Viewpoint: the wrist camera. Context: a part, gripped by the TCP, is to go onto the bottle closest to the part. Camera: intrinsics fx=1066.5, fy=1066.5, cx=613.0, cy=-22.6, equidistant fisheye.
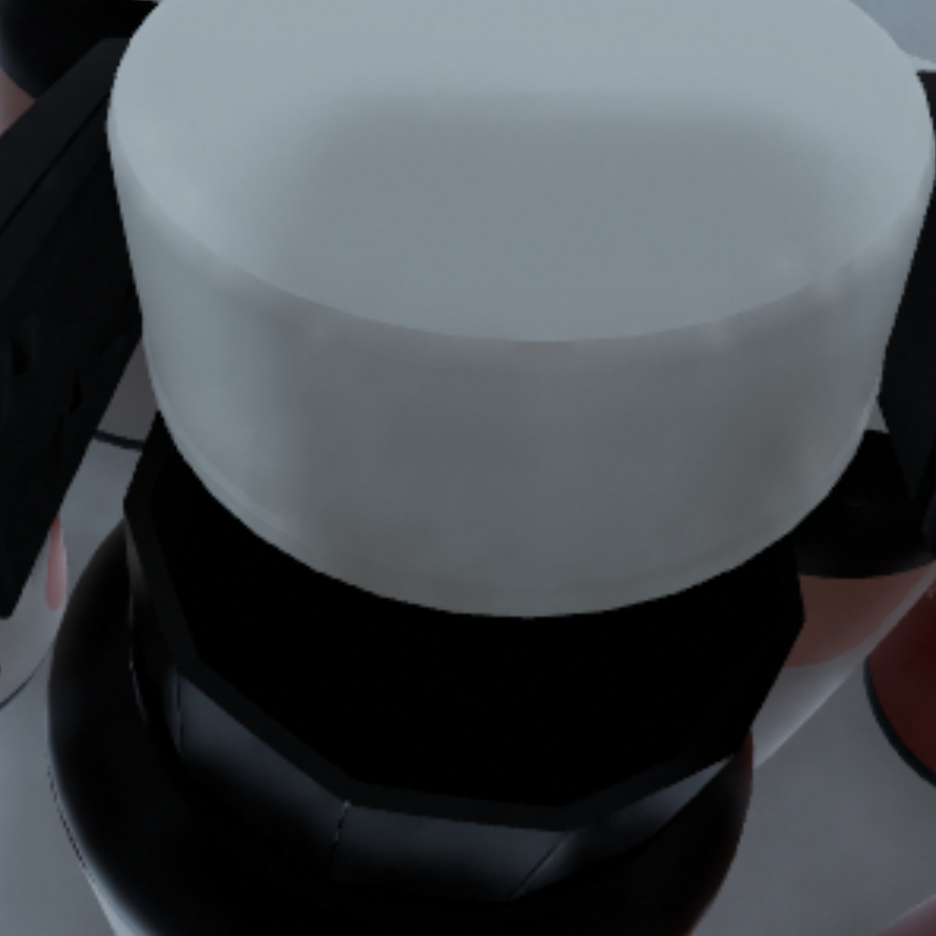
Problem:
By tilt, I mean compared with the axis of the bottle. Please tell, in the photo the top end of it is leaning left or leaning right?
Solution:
left

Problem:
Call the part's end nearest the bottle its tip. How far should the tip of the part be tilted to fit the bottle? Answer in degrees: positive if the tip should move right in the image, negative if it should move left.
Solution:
-11.1°

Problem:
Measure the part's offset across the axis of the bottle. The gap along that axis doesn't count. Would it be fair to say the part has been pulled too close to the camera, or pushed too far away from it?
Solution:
pushed
